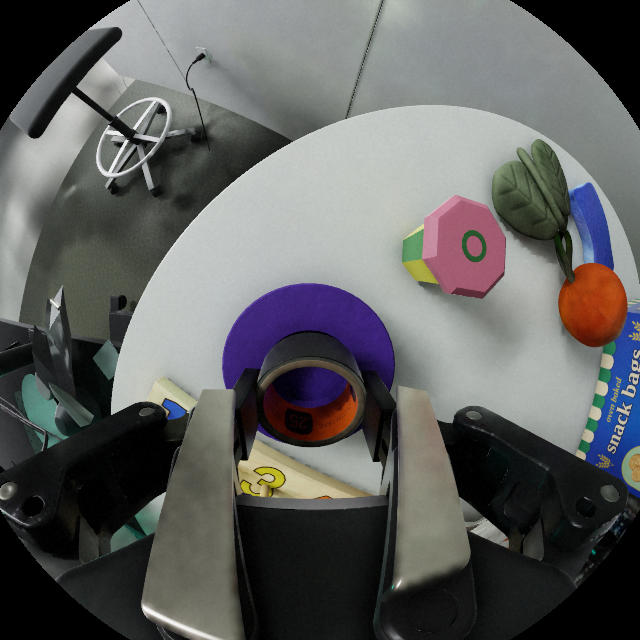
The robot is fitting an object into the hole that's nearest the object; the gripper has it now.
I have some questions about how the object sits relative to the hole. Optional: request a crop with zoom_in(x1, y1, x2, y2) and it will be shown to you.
zoom_in(230, 280, 400, 450)
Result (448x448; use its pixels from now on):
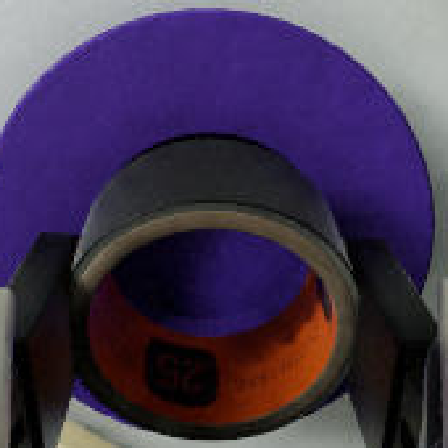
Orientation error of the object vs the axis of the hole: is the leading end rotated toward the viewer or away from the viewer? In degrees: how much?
Toward, 8°
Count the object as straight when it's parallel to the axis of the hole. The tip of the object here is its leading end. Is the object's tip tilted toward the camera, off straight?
Yes.
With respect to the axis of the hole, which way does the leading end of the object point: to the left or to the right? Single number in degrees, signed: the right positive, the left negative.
2
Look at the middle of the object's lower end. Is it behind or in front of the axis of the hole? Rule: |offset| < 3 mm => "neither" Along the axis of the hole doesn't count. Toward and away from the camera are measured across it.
neither
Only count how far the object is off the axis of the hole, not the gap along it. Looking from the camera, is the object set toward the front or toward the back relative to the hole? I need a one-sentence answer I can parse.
It is set toward the front.
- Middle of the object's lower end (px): (209, 254)
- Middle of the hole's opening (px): (208, 248)
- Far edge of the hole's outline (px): (214, 353)
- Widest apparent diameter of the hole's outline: 239 px
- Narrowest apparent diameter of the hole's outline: 217 px
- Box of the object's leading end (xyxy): [84, 137, 336, 353]
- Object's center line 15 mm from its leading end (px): (209, 299)
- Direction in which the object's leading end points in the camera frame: [-0.04, -0.29, 0.96]
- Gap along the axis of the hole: 9.9 mm
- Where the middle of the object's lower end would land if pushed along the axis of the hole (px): (208, 236)
